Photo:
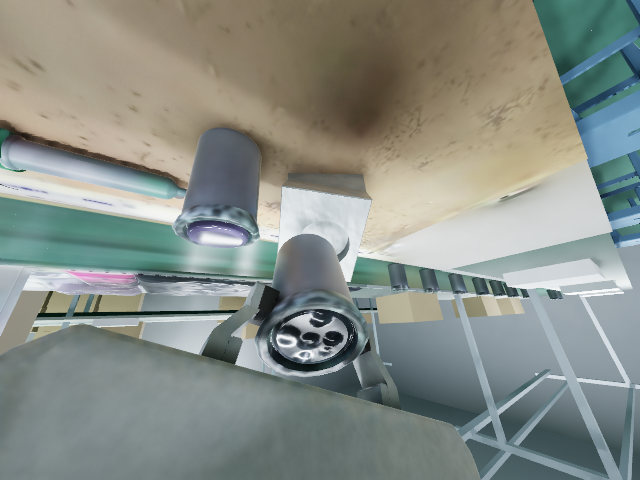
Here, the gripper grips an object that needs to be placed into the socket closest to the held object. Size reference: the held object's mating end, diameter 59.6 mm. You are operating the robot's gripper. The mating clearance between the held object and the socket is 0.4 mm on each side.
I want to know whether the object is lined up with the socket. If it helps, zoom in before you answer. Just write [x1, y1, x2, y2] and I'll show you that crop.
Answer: [210, 170, 400, 360]
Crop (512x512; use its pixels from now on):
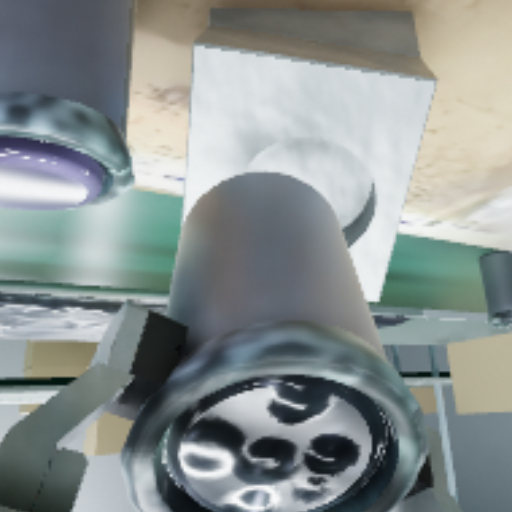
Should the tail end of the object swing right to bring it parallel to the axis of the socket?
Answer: No
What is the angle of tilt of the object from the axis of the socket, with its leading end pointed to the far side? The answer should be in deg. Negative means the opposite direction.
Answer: +1.2
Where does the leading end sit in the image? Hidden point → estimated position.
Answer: (261, 240)
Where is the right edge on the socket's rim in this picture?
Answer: (375, 208)
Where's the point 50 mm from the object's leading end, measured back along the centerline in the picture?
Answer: (268, 328)
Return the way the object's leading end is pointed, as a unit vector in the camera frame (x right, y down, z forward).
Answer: [-0.10, -0.43, 0.90]
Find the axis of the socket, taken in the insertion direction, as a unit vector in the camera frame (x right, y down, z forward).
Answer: [0.03, -0.44, 0.90]
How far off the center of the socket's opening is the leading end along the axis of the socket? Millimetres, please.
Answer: Can't tell exactly at this size: probably 16 to 41 mm. A closer look would help.
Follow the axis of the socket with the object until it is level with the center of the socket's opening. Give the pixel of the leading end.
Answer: (268, 197)
